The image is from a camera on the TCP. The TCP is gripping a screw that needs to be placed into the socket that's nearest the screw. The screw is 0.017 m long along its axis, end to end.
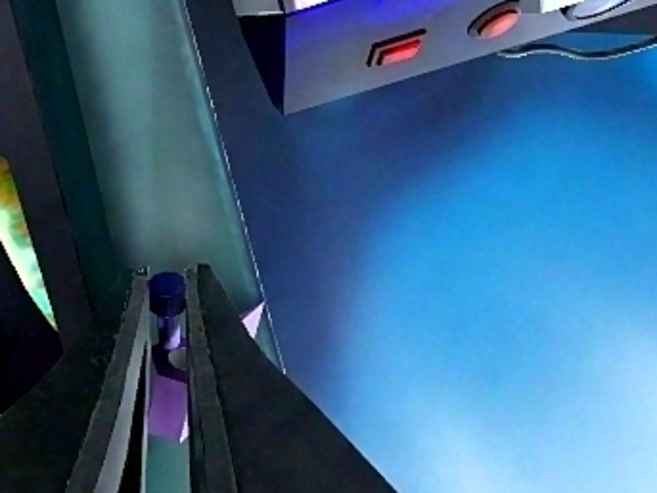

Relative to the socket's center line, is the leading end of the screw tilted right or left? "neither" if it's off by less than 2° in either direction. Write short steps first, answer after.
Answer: Leading end at (169, 343)
10 mm back along its center line: (168, 308)
If it were straight, that would be at (176, 306)
The difference has a component of 8.0 px left
At about 4.49 px/mm, that's 8.0 / 4.49 = 1.8 mm
Its back end leans asin(1.8 / 10) = 10° that way, so its leading end points right
Answer: right
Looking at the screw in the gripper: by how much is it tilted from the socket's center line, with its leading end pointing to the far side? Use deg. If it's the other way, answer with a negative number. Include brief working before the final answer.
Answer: Leading end at (169, 343)
10 mm back along its center line: (168, 308)
If it were straight, that would be at (176, 306)
The difference has a component of 3.1 px to the near side
At about 2.82 px/mm, that's 3.1 / 2.82 = 1.1 mm
Its back end leans asin(1.1 / 10) = 6° that way, so its leading end points to the far side
Answer: 6
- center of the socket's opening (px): (182, 357)
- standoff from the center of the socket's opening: 2.2 mm
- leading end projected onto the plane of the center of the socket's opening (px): (167, 350)
